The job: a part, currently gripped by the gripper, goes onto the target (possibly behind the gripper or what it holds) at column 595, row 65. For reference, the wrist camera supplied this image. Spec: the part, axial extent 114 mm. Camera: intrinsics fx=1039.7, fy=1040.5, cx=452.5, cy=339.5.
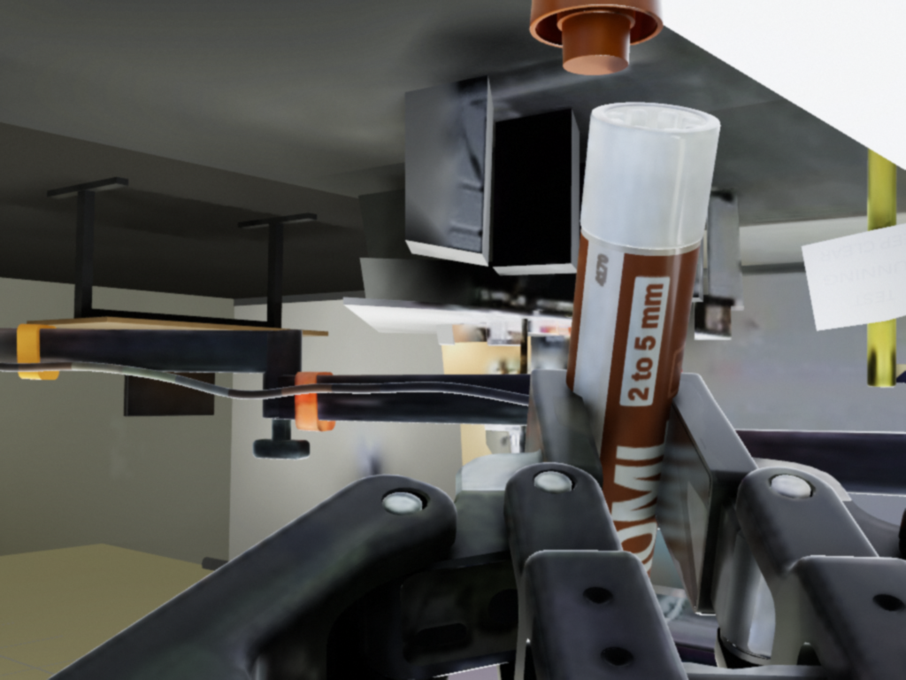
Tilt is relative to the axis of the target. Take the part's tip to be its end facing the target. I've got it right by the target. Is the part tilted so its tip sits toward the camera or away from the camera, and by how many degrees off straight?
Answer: Tip toward the camera, 27°
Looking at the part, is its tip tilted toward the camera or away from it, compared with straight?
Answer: toward
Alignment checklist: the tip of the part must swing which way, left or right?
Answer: left
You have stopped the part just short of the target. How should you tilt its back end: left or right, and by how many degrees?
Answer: Right, 6°
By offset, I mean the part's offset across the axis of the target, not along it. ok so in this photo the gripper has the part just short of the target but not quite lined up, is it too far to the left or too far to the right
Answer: too far to the right
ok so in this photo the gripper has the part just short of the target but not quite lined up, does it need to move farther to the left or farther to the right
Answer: farther to the left
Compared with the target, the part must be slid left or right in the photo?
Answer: Left
